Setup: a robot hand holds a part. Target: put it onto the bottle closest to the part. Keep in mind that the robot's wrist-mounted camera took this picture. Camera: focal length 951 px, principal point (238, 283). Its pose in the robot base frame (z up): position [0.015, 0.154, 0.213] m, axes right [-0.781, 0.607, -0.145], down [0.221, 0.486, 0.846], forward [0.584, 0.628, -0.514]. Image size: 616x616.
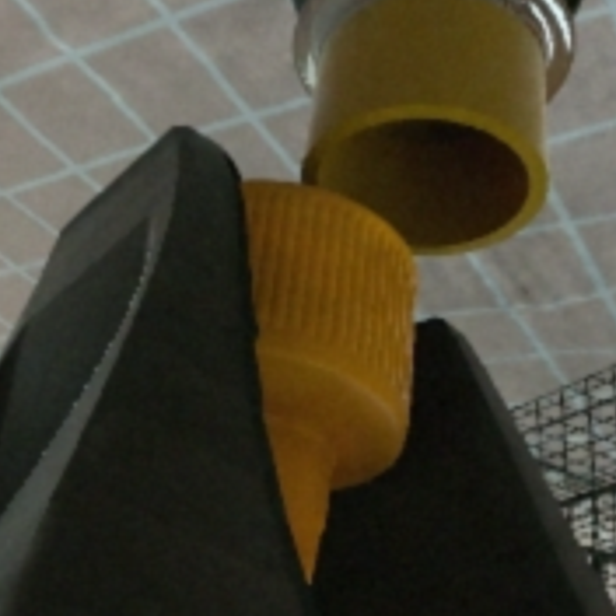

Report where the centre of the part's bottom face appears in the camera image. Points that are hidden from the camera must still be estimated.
(275, 275)
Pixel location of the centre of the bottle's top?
(421, 188)
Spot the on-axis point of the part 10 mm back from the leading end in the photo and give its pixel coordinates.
(264, 350)
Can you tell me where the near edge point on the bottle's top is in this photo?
(439, 104)
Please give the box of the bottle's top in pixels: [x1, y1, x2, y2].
[300, 105, 547, 256]
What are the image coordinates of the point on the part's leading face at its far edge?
(274, 352)
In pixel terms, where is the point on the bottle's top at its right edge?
(547, 200)
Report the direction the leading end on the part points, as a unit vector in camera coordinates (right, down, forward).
[0.13, -0.79, 0.60]
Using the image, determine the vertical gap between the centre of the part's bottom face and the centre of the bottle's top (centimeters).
0.65 cm
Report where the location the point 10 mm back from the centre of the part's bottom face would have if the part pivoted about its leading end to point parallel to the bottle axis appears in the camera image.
(263, 355)
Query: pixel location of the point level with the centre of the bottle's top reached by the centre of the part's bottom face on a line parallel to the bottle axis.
(282, 227)
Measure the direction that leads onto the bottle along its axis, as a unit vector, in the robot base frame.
[0.00, 0.00, -1.00]
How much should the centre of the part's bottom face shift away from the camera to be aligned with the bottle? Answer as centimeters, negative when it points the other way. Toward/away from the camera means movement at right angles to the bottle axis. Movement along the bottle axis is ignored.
-0.95
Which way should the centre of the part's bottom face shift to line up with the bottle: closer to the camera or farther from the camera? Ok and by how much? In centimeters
closer, 0.95 cm
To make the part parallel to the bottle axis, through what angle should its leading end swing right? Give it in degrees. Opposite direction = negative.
+1
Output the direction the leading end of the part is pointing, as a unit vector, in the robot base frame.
[0.07, 0.07, -0.99]
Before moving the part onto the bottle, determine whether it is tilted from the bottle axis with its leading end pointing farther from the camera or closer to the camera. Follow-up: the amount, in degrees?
farther, 6°
